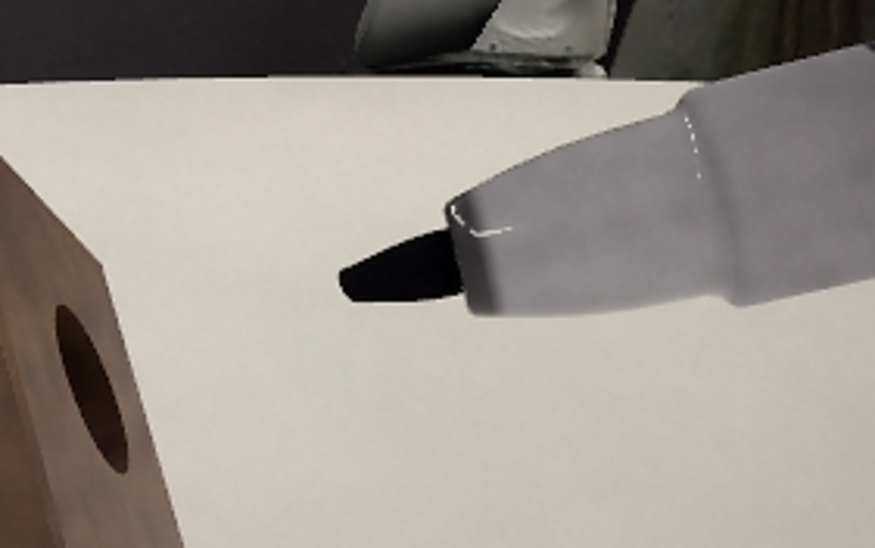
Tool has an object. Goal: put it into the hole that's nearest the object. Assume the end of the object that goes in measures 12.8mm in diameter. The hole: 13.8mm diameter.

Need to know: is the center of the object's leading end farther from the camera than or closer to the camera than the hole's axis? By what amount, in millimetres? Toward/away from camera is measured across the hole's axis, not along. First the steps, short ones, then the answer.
Leading end at (341, 288), hole at (92, 389)
Gap along the axis ≈ 20.3 mm
Pushed straight in, it lands at (89, 383)
Its miss has a component of 0.4 px closer to the camera
Scale that way ≈ 2.83 px/mm
Offset = 0.4 / 2.83 = 0.1 mm
Answer: closer, 0.1 mm
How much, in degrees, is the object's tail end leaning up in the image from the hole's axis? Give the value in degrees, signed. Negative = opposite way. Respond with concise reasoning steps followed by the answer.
Leading end at (341, 288)
30 mm back along its center line: (752, 189)
If it were straight, that would be at (739, 137)
The difference has a component of 53.6 px down in the image
At about 14.06 px/mm, that's 53.6 / 14.06 = 3.8 mm
Its tail end leans asin(3.8 / 30) = 7° that way, so its leading end points up in the image
Answer: -7
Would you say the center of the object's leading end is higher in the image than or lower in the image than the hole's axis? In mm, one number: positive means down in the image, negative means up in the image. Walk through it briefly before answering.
Leading end at (341, 288), hole at (92, 389)
Gap along the axis ≈ 20.3 mm
Pushed straight in, it lands at (89, 383)
Its miss has a component of 6.6 px up in the image
Scale that way ≈ 13.15 px/mm
Offset = 6.6 / 13.15 = 0.5 mm
Answer: -0.5
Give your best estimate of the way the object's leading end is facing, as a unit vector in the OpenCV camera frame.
[-0.96, 0.23, 0.15]
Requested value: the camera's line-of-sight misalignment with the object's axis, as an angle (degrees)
88°
